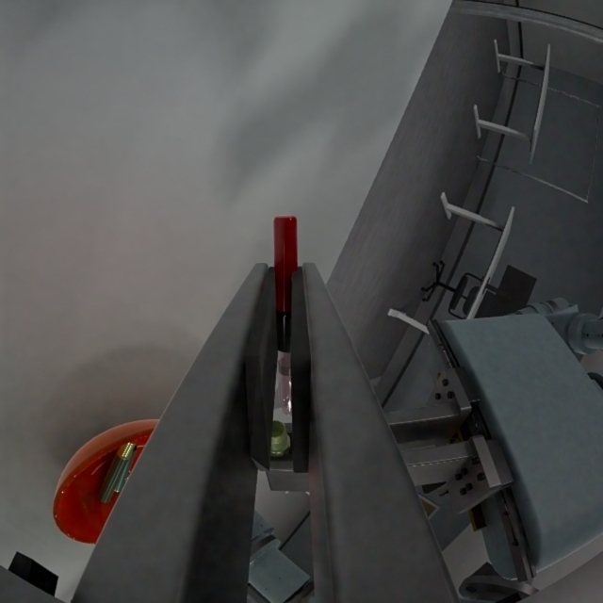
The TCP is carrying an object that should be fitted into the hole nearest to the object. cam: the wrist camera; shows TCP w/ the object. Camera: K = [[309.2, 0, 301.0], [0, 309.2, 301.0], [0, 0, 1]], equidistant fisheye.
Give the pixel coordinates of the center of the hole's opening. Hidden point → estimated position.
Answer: [274, 428]

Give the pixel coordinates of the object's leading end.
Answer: [289, 410]

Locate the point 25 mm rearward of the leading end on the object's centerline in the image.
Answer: [287, 357]

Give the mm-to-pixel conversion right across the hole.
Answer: 2.7

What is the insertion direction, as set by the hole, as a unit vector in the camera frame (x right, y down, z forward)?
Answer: [-0.01, 0.80, 0.60]

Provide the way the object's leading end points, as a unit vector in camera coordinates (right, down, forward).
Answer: [0.00, 0.90, 0.43]

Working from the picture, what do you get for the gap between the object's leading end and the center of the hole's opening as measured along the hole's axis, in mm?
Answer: 3

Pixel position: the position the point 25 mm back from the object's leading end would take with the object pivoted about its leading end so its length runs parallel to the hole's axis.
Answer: [288, 367]

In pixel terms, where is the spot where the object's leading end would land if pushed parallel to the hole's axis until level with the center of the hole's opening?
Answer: [289, 414]

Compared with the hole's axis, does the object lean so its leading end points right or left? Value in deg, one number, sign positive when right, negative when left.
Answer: -1

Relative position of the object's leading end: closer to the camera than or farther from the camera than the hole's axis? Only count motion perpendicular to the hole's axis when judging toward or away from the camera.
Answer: farther

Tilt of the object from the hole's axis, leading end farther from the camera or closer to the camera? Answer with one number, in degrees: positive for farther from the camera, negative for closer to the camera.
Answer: -12

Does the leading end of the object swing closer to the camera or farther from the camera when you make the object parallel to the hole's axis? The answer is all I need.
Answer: farther
